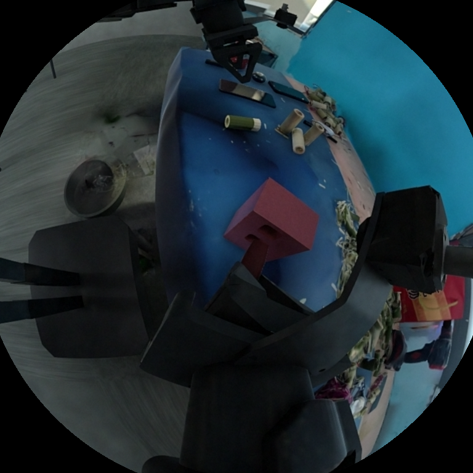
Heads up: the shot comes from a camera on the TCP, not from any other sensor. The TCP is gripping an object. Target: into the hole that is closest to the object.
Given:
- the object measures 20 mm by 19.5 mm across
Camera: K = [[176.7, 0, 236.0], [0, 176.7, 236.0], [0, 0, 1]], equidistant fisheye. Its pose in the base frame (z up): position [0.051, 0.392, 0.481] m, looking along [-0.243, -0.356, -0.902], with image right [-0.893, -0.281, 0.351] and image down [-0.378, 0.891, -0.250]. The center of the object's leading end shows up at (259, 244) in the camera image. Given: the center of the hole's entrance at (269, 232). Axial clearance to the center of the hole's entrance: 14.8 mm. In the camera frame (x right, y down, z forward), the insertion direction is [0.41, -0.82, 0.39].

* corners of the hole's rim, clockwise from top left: (255, 230), (266, 223), (284, 235), (272, 241)
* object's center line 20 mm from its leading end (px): (252, 263)
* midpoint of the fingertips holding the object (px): (245, 272)
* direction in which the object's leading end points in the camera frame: [0.40, -0.83, 0.38]
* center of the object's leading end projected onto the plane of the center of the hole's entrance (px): (265, 231)
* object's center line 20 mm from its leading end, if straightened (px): (251, 263)

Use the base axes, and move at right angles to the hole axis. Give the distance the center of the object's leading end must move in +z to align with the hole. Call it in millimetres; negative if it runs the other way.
+2.9

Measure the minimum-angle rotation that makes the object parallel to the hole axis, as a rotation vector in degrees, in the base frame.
[0, 0, -1]

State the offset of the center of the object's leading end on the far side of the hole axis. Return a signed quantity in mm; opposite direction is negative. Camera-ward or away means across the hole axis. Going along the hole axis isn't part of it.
+1.5

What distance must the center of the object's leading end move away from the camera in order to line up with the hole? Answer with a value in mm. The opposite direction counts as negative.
-1.5

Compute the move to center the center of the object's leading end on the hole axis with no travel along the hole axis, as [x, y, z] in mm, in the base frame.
[-3.4, 0.5, 2.9]

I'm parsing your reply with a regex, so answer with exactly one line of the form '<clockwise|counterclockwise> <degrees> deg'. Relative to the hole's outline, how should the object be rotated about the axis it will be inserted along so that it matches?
clockwise 14 deg

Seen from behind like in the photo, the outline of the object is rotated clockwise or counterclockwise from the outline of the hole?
counterclockwise
